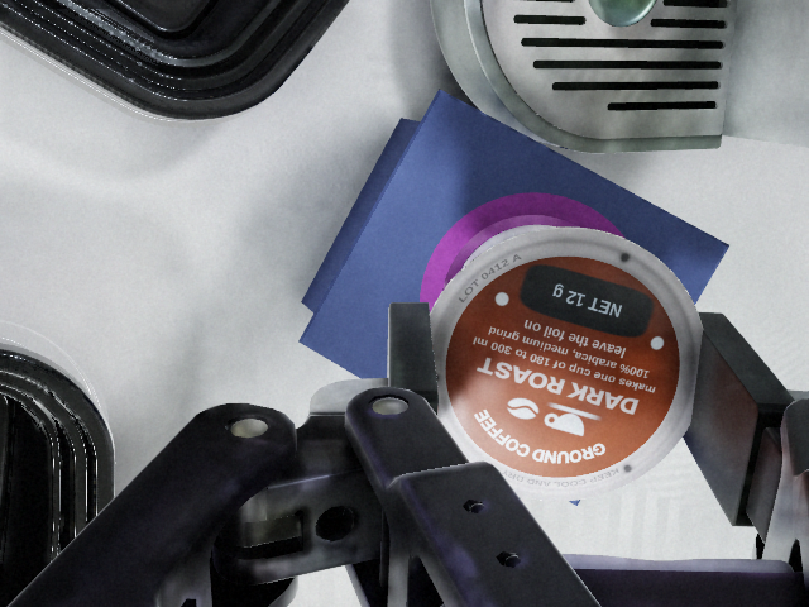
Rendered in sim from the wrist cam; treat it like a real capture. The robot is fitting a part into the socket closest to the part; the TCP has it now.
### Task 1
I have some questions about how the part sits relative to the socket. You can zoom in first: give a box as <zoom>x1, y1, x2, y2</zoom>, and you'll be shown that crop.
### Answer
<zoom>419, 110, 809, 500</zoom>
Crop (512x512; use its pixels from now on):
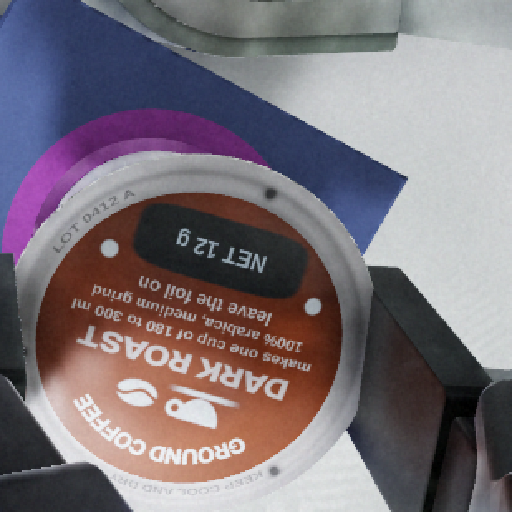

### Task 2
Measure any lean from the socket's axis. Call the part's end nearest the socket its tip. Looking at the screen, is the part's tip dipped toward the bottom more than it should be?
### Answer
No

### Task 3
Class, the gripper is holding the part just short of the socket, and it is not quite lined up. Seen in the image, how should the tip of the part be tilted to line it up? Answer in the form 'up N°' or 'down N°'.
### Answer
down 15°

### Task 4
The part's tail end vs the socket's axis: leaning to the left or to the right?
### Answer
Right

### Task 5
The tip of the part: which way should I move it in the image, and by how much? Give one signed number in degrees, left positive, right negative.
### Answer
-6°
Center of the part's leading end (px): [151, 257]
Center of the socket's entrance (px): [148, 257]
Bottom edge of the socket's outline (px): [148, 377]
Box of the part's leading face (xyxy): [42, 149, 261, 361]
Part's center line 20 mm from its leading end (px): [165, 290]
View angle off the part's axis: 16°
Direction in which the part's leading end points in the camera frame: [0.03, -0.25, 0.97]
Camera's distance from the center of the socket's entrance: 21.3 cm

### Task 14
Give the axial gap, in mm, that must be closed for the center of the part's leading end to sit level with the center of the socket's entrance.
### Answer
Unclear when looking along the axis: about 0 to 15 mm. A side view would settle it.
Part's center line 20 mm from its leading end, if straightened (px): [151, 257]
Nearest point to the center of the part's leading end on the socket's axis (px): [148, 257]
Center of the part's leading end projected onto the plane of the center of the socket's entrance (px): [151, 257]
